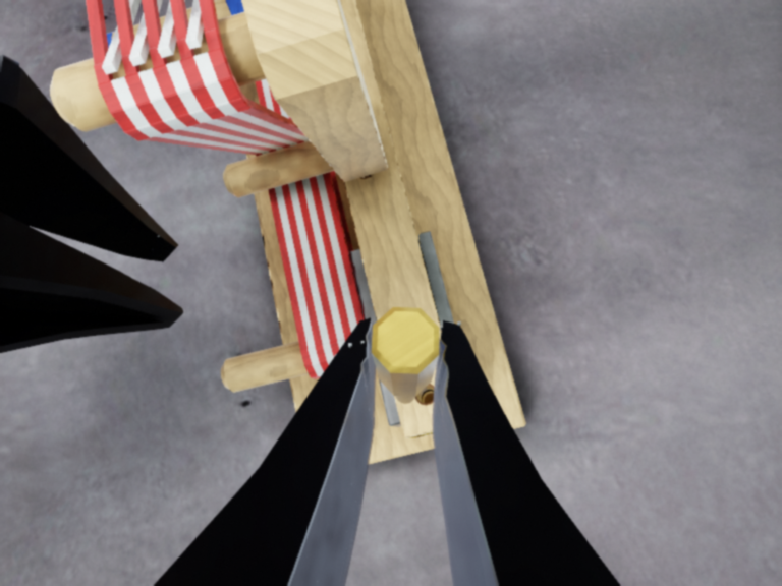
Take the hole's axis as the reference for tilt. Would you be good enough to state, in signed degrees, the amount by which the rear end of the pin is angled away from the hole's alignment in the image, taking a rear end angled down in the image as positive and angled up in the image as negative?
-3°
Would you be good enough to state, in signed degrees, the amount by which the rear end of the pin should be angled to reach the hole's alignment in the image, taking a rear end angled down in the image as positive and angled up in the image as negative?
+3°
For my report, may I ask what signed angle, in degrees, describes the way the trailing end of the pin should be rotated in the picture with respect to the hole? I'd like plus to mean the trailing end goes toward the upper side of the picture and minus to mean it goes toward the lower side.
-3°
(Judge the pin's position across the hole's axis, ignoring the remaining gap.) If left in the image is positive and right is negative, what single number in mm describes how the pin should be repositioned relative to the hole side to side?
-3.5 mm
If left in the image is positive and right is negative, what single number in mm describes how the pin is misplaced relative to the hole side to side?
+3.5 mm
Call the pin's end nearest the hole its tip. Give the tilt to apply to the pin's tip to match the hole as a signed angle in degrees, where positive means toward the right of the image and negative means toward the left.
+5°
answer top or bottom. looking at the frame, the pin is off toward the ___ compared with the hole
bottom
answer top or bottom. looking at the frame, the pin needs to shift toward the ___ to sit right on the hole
top
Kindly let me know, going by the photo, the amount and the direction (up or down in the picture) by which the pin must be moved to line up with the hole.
Up, 2.5 mm
